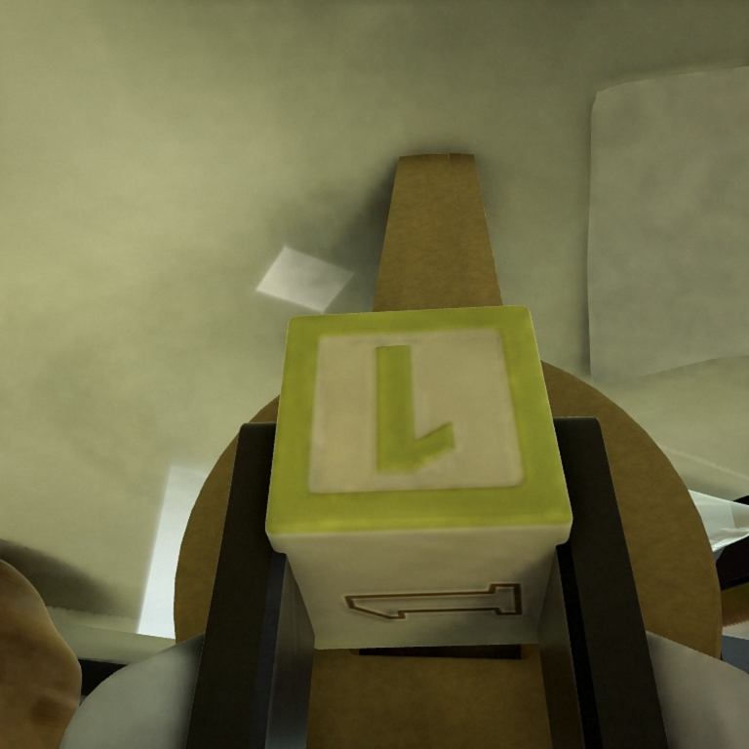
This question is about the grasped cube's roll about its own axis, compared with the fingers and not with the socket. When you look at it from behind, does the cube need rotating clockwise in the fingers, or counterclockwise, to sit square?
clockwise
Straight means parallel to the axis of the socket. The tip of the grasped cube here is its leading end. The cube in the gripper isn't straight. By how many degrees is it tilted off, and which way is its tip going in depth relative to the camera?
11°, tip toward the camera
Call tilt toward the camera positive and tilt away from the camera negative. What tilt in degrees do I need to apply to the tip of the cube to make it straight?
-11°
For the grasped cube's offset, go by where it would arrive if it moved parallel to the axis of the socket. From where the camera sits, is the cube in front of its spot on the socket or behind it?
in front
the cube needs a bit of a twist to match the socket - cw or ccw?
cw
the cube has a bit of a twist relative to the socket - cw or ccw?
ccw
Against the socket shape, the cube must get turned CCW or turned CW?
CW
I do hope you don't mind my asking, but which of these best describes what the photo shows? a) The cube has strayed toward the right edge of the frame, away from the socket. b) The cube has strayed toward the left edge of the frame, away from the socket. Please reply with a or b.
b
